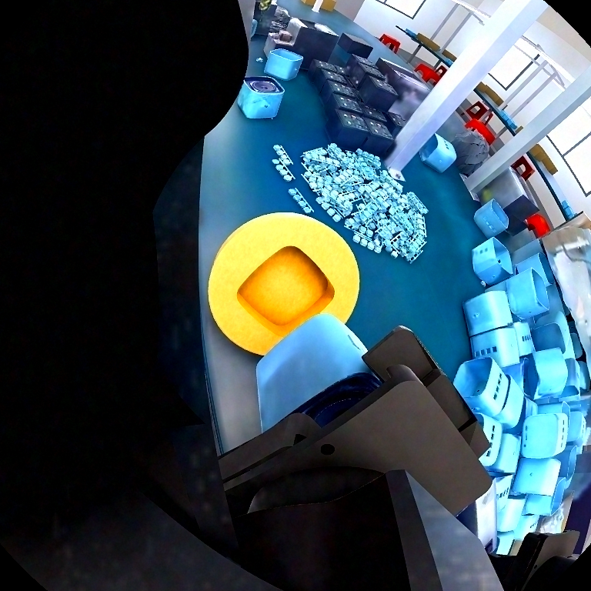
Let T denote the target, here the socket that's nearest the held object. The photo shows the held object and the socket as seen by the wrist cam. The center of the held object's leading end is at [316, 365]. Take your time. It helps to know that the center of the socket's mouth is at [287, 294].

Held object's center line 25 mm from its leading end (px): [324, 387]
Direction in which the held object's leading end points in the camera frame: [-0.17, -0.39, 0.90]
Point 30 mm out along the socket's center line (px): [293, 309]
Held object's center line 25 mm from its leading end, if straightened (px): [325, 388]
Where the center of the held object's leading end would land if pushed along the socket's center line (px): [296, 318]
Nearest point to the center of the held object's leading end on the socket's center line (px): [305, 338]

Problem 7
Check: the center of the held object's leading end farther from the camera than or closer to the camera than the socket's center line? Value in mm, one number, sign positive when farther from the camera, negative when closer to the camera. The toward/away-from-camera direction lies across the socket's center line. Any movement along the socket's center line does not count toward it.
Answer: 27.5

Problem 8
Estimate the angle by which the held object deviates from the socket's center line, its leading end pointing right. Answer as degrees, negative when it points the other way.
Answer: 1

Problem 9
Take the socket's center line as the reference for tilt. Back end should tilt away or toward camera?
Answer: away
